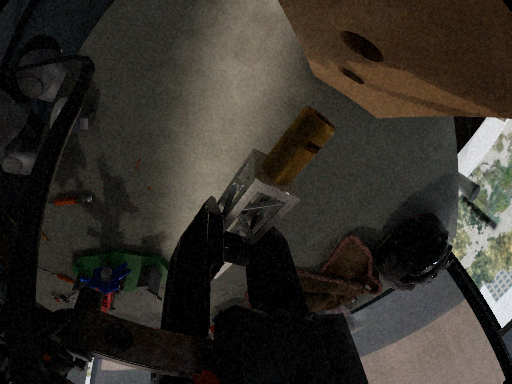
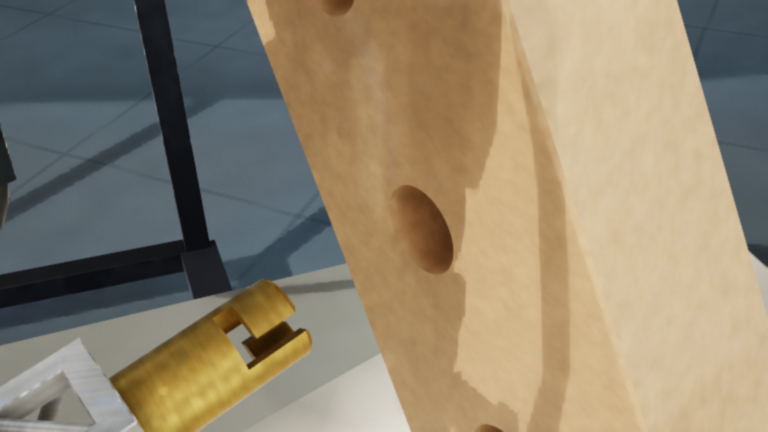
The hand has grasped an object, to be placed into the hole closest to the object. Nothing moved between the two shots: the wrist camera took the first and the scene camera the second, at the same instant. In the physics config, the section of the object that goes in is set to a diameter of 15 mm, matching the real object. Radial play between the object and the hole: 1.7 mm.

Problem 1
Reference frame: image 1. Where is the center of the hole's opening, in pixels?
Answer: (361, 46)

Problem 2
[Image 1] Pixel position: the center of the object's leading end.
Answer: (321, 117)

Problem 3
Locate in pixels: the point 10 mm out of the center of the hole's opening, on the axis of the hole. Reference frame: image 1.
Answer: (348, 67)

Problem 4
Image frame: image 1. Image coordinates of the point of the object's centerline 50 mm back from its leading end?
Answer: (252, 201)

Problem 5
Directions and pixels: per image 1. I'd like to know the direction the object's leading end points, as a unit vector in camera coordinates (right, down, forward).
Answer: [0.52, -0.64, -0.57]

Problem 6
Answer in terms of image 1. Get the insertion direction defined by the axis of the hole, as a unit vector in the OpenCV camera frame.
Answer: [0.48, -0.76, -0.45]

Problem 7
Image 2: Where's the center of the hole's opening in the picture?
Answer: (420, 230)

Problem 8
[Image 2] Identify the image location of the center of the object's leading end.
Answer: (288, 313)

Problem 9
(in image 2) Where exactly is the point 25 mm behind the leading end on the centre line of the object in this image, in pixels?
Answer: (160, 400)

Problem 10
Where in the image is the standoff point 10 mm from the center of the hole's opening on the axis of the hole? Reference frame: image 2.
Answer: (379, 251)

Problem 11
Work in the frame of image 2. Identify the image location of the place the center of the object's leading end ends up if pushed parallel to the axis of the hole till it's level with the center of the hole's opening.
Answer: (428, 239)

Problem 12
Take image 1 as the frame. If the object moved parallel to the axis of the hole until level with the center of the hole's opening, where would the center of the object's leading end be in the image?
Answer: (364, 50)

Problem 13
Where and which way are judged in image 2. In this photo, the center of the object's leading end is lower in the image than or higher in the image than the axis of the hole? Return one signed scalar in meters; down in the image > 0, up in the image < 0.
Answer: 0.002

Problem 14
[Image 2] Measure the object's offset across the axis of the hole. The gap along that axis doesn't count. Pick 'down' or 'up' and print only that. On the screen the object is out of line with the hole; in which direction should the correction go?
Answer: up

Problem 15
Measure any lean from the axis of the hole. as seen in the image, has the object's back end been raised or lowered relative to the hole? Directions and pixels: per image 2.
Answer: it's been lowered.

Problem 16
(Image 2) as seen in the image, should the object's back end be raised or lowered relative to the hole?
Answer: it should be raised.

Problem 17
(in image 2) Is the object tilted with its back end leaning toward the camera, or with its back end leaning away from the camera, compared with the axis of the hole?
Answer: Away

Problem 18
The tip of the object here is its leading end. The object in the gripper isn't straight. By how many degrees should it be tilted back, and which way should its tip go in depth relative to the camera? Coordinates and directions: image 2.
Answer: 8°, tip away from the camera

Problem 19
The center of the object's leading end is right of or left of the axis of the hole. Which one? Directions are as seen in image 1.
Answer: Right
